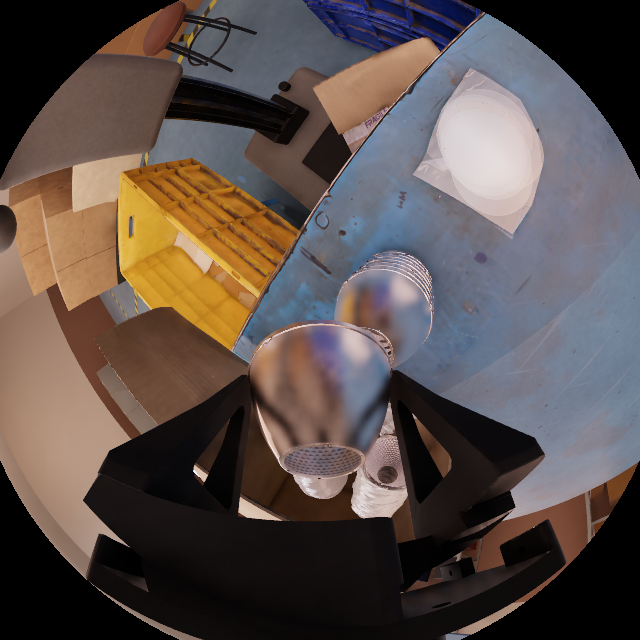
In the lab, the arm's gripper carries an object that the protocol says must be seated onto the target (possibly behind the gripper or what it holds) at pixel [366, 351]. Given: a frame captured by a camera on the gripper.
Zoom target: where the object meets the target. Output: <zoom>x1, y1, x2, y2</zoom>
<zoom>190, 260, 460, 530</zoom>
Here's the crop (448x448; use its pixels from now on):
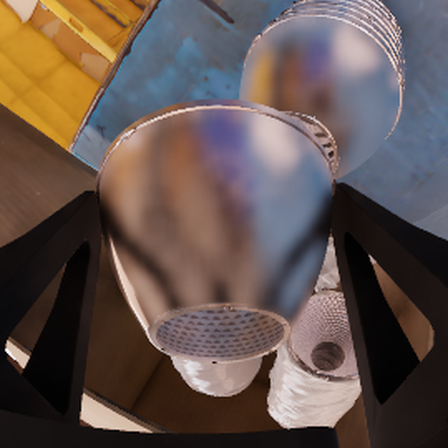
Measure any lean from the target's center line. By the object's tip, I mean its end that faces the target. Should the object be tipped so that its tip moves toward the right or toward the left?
Its tip should move toward the right.
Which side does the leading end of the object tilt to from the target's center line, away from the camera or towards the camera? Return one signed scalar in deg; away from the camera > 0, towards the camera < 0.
+9.6
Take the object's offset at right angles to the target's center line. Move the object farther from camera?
No
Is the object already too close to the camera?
No
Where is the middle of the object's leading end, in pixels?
(215,201)
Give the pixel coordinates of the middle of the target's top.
(292,152)
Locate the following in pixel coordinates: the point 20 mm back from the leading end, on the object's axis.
(217,254)
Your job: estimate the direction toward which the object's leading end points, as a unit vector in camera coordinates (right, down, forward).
[-0.02, -0.51, 0.86]
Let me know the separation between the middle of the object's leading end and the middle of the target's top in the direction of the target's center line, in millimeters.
28.4
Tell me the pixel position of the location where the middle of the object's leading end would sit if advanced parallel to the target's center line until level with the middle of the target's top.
(250,148)
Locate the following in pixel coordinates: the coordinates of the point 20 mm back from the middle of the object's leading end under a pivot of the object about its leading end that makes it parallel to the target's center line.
(183,248)
